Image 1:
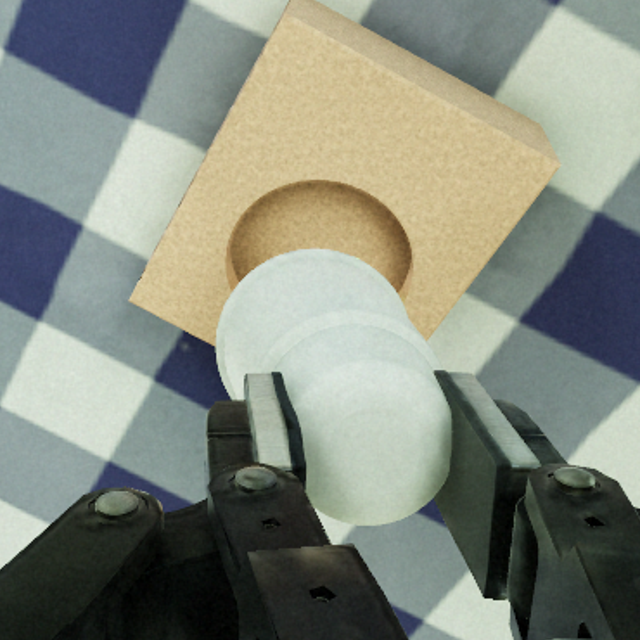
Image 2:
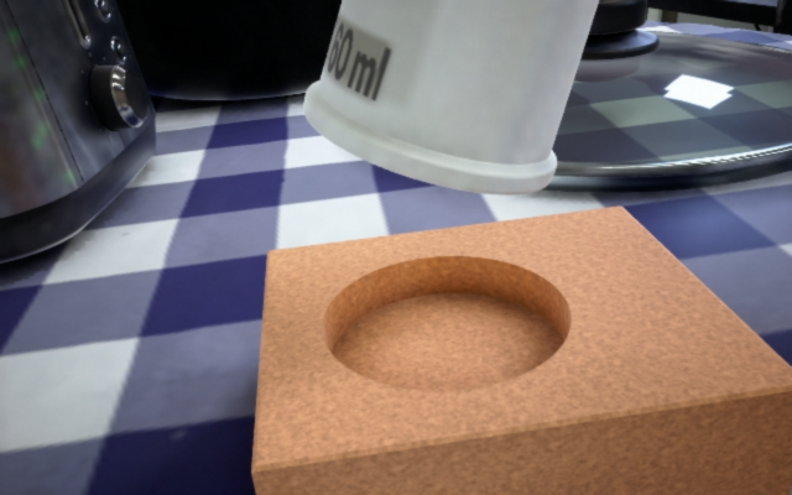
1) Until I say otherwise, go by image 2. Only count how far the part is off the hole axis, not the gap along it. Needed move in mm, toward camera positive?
-1.8 mm
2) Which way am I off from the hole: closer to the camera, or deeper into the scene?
Closer to the camera.
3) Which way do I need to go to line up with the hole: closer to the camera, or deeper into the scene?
Deeper into the scene.
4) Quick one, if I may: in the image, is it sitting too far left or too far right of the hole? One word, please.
left
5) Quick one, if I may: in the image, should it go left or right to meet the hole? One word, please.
right
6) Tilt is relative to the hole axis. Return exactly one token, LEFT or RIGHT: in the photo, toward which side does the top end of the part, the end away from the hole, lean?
RIGHT
